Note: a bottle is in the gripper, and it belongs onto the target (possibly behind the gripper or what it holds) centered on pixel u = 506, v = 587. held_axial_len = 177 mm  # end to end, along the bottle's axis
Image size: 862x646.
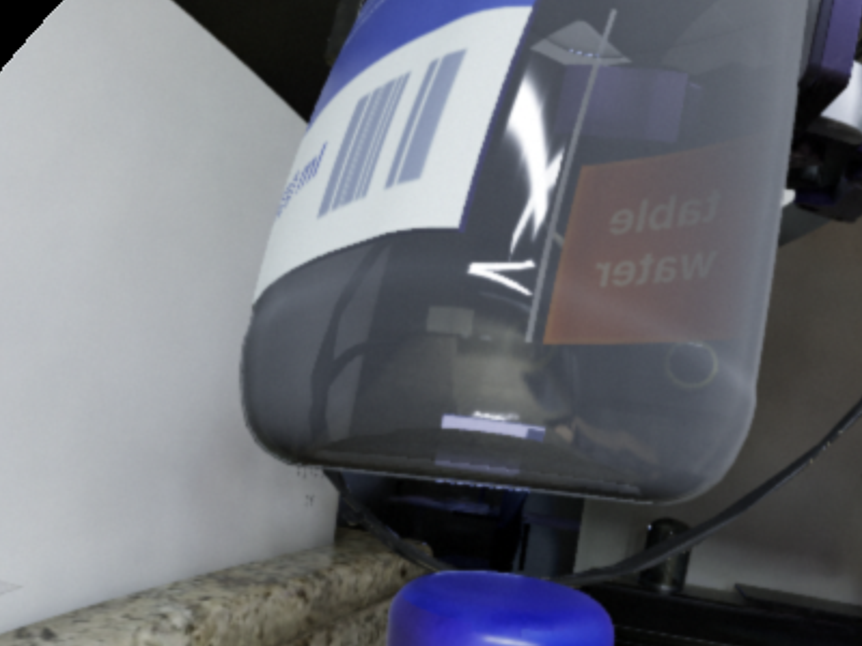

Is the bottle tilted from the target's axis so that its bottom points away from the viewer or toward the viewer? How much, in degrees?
1° toward
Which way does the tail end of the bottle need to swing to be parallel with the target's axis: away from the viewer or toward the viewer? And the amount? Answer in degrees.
1° toward
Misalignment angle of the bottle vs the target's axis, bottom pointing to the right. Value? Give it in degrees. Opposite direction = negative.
1
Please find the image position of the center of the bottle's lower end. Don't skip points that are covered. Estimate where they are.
(477, 481)
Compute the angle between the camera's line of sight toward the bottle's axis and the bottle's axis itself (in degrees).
89
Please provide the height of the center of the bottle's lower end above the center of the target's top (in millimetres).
13.2
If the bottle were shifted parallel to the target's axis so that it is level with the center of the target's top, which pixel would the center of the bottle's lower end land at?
(464, 579)
